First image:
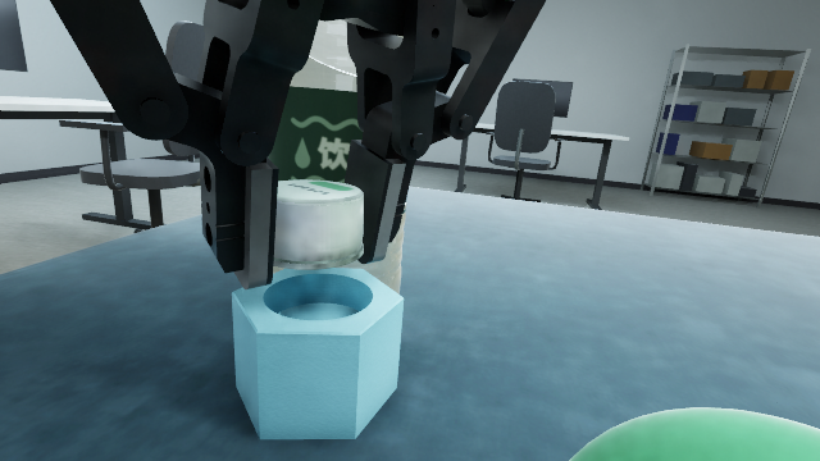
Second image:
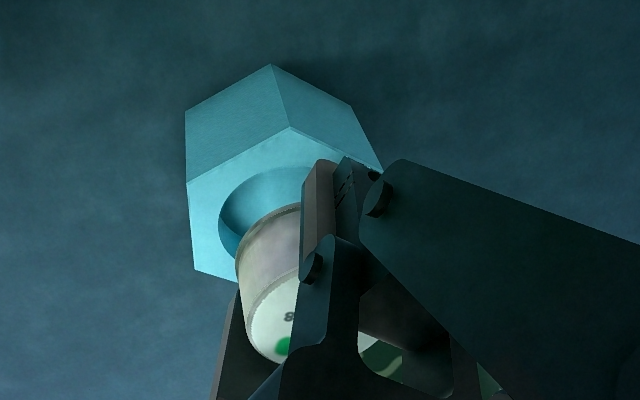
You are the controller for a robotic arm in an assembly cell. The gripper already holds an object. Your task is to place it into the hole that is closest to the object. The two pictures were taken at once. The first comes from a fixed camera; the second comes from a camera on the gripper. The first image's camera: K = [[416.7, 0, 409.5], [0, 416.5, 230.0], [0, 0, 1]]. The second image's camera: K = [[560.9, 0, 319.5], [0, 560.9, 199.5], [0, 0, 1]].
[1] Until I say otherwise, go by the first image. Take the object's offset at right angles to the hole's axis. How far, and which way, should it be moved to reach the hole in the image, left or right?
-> 3.0 mm right
